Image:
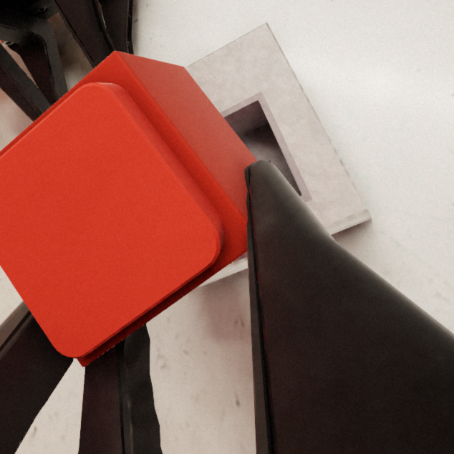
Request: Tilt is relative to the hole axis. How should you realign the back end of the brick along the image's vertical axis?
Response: Tilt it up
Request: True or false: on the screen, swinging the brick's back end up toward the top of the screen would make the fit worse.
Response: False
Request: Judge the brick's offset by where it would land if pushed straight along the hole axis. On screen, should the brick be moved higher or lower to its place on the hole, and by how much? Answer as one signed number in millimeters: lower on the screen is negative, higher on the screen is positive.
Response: +5.4 mm
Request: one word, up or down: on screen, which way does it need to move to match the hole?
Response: up
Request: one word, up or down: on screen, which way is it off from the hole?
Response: down
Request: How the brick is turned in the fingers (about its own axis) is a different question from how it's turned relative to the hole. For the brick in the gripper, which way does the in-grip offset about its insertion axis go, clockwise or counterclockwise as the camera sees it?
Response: counterclockwise
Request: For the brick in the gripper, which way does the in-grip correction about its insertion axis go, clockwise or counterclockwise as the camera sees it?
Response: clockwise
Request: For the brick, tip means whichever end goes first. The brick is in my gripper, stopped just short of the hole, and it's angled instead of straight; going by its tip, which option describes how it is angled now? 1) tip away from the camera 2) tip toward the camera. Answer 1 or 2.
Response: 1
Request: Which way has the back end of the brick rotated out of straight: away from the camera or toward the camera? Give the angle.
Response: Toward the camera, 21°
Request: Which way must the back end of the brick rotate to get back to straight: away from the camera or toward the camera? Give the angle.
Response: Away from the camera, 21°
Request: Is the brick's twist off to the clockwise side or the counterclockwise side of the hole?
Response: counterclockwise
